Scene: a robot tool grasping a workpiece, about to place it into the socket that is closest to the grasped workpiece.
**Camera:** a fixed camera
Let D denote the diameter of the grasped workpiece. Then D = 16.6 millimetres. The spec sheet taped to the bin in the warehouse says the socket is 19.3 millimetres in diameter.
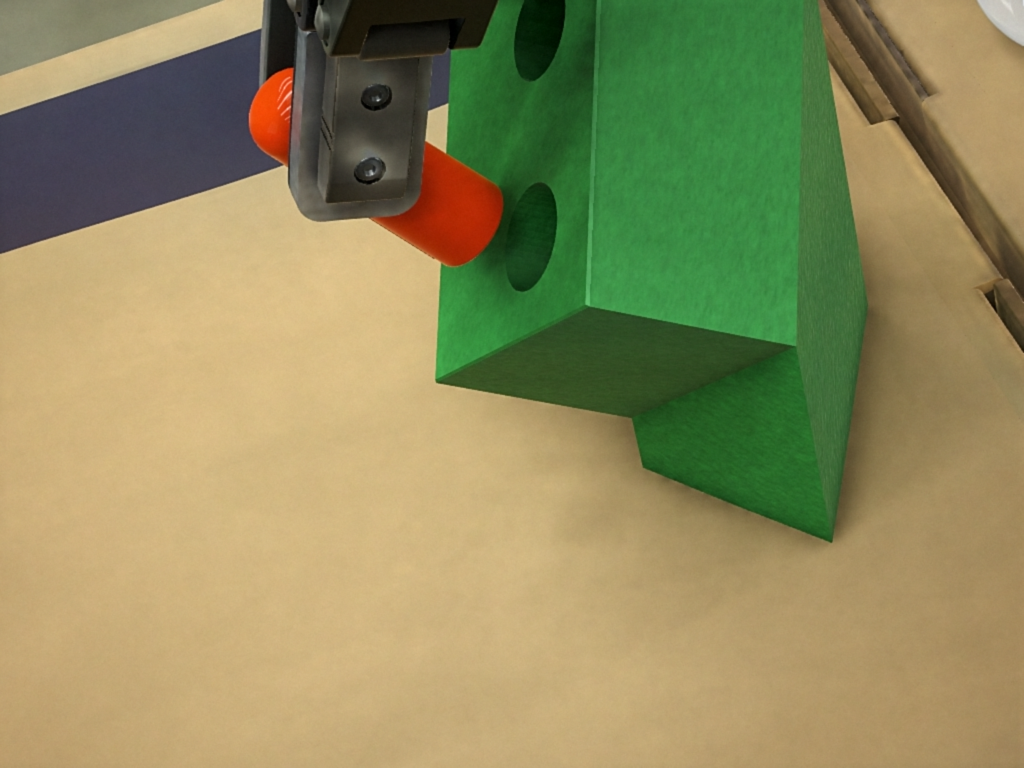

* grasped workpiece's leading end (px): [471, 225]
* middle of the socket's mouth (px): [530, 237]
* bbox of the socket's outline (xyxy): [505, 182, 557, 291]
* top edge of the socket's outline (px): [541, 182]
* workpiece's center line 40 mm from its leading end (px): [301, 119]
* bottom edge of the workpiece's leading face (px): [450, 267]
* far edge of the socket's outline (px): [507, 232]
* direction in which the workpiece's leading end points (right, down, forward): [0.71, 0.42, 0.57]
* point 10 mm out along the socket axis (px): [479, 227]
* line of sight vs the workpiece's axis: 57°
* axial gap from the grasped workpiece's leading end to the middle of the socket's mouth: 8 mm
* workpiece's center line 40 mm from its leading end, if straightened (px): [261, 183]
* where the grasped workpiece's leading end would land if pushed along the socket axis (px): [512, 233]
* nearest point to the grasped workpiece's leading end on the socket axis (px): [489, 229]

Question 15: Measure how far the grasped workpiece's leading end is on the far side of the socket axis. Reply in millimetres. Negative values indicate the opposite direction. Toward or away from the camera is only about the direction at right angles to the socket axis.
8

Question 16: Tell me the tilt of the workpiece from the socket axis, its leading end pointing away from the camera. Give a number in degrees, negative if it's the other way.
10

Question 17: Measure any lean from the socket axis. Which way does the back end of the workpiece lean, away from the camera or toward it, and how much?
Toward the camera, 10 degrees.

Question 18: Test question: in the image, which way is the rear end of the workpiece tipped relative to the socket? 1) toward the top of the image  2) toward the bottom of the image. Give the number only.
1

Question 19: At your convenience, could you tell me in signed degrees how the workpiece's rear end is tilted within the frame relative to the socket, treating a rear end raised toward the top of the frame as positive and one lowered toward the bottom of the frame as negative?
+17°
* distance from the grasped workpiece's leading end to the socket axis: 8 mm
